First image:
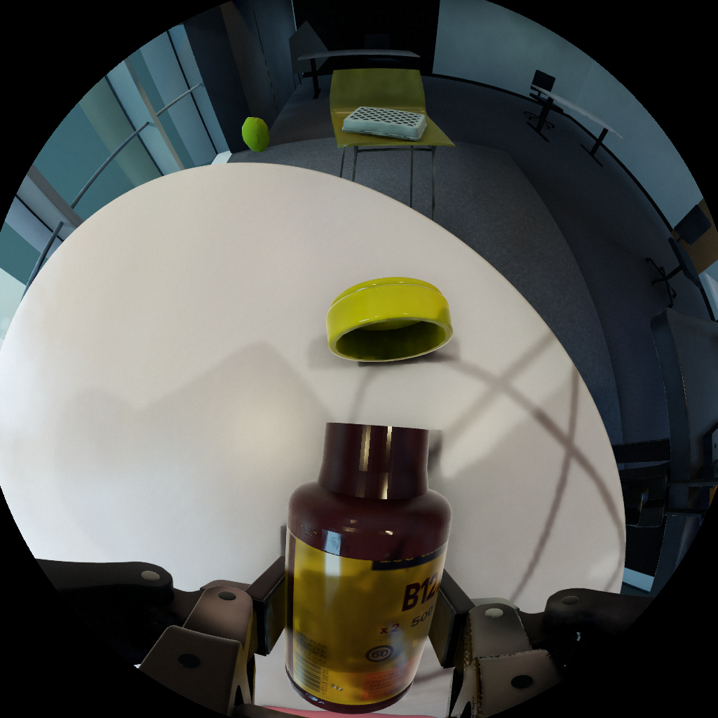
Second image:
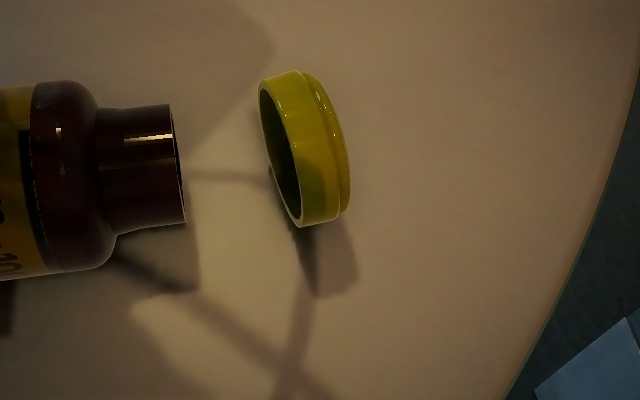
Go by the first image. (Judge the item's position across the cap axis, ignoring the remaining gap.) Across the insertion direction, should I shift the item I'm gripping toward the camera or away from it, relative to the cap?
I should shift it toward the camera.
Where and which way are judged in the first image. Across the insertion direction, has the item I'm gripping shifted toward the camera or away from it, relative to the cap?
It has shifted away from the camera.
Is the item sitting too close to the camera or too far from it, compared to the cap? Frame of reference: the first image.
Too far
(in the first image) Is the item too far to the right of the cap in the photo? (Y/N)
N
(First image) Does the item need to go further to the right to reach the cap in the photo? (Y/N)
Y
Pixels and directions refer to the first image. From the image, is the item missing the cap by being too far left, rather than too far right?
Yes
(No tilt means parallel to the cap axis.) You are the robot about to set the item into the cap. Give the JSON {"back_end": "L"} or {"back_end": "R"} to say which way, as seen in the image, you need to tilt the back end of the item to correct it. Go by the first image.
{"back_end": "R"}
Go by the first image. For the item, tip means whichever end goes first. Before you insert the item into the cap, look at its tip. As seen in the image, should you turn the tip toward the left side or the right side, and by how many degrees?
The left side, 9 degrees
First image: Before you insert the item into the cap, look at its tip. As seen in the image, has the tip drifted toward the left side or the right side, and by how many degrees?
The right side, 9 degrees
